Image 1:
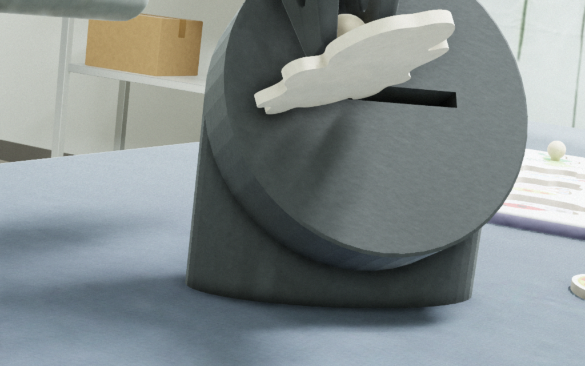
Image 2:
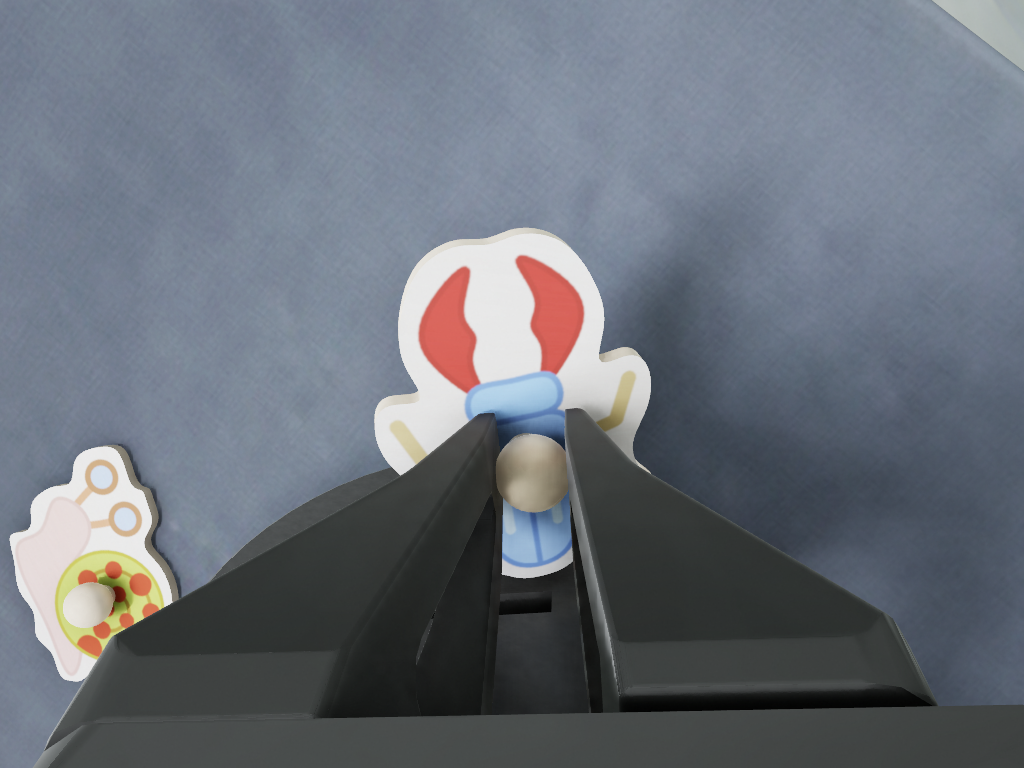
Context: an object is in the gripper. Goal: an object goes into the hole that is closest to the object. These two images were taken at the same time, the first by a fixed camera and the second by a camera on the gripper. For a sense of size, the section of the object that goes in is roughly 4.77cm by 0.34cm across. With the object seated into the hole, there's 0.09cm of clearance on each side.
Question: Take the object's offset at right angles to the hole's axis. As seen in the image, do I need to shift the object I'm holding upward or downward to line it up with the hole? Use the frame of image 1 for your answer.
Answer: upward

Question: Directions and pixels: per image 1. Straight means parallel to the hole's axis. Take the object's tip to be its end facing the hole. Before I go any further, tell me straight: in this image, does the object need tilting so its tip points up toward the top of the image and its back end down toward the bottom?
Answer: No

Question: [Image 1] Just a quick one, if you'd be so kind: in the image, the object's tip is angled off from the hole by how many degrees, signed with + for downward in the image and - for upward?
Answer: -2.1°

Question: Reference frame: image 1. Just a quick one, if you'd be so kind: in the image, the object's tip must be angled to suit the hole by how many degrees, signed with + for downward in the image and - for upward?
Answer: +2.1°

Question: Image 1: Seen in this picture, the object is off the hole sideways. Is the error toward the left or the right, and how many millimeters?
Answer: Toward the left, 22.8 mm

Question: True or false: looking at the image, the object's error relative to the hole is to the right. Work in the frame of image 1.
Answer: False

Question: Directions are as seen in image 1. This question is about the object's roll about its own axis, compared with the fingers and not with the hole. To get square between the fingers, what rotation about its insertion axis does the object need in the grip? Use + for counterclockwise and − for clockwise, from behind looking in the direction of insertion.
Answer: -12.9°

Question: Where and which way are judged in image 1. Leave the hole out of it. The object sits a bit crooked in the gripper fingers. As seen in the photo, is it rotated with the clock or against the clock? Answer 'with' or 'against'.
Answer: against

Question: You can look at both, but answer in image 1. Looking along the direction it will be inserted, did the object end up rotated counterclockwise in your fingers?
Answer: Yes

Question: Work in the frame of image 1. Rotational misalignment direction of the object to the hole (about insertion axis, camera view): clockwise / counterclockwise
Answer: counterclockwise

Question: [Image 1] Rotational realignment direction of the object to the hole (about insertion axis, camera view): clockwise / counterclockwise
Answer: clockwise
